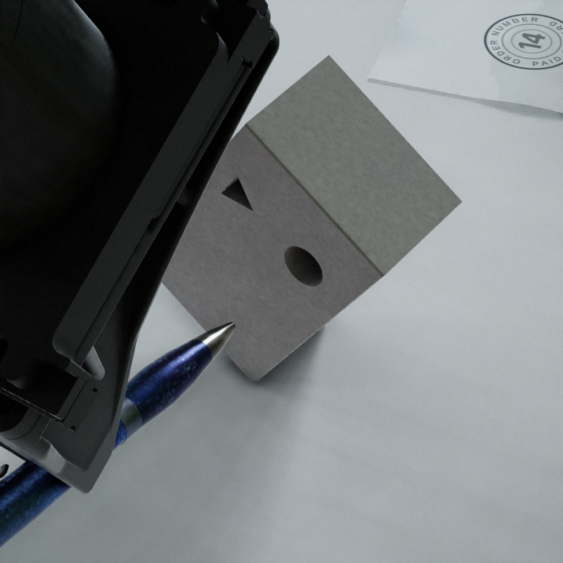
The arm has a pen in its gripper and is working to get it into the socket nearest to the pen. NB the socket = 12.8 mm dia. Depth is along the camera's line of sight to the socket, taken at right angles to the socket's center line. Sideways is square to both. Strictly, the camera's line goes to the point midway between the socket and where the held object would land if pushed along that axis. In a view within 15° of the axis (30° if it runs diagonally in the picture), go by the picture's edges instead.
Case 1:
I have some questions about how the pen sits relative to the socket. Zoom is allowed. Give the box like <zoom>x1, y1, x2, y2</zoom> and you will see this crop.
<zoom>120, 180, 390, 450</zoom>
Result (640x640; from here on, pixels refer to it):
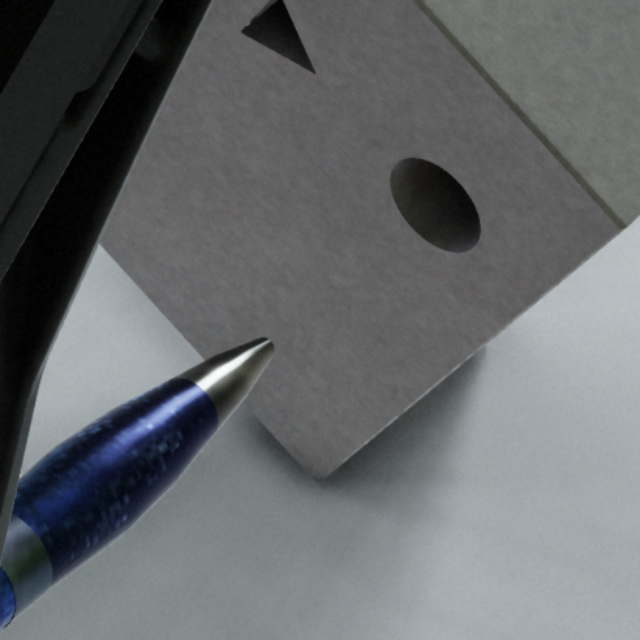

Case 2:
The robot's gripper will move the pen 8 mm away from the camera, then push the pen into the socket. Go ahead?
Not yet. Tilt the pen's back end 2 deg down in the image and 10 deg away from the camera, pivoting on its leading end. Then make that move, and slide it straight in.

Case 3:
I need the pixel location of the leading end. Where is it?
(266, 347)

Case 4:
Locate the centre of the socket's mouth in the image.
(435, 205)

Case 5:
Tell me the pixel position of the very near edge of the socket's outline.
(459, 183)

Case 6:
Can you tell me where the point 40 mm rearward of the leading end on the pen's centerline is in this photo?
(41, 529)

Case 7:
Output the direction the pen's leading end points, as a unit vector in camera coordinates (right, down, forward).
[0.56, -0.45, 0.70]

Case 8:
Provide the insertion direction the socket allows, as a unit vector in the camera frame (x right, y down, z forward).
[0.61, -0.56, 0.56]

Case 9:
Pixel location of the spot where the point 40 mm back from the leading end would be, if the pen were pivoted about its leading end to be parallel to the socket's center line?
(23, 567)
